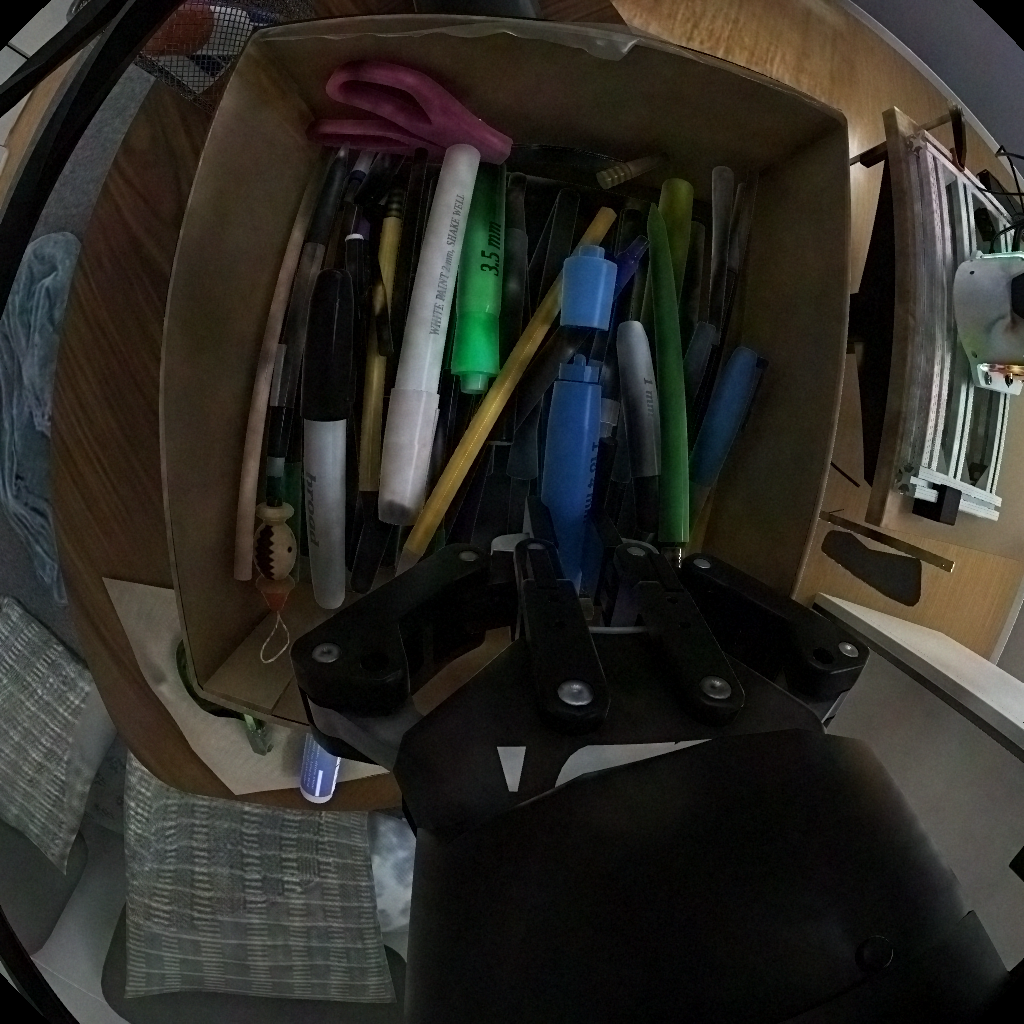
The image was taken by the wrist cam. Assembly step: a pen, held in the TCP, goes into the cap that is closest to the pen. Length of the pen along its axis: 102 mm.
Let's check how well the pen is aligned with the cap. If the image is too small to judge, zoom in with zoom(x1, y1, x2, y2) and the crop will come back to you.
zoom(420, 280, 670, 530)
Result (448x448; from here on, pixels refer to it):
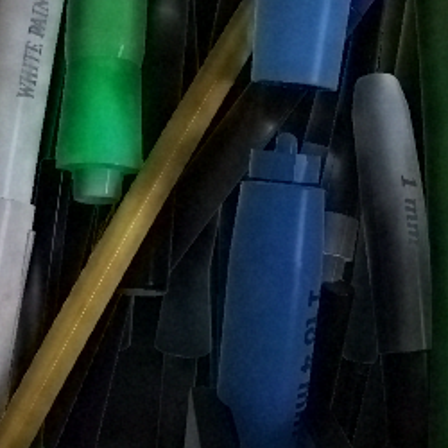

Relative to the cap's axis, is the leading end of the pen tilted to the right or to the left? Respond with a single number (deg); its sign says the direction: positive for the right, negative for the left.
-1

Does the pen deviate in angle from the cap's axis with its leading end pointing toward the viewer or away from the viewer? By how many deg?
Away, 1 degree

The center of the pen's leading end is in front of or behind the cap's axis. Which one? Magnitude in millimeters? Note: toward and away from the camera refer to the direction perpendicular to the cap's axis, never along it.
Can't tell exactly from this view: somewhere between 11.0 mm in front and 10.0 mm behind. A closer look or another angle would help.

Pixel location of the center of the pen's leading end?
[287, 132]

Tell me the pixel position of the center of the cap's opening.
[294, 85]

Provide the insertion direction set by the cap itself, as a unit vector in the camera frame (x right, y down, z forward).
[0.09, -0.94, -0.33]

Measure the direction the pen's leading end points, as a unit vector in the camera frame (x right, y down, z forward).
[0.07, -0.95, -0.32]

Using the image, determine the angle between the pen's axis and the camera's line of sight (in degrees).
89 degrees

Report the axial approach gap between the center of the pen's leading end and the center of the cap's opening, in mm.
9.0 mm

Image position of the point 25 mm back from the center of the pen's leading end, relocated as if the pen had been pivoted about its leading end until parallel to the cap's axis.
[273, 265]
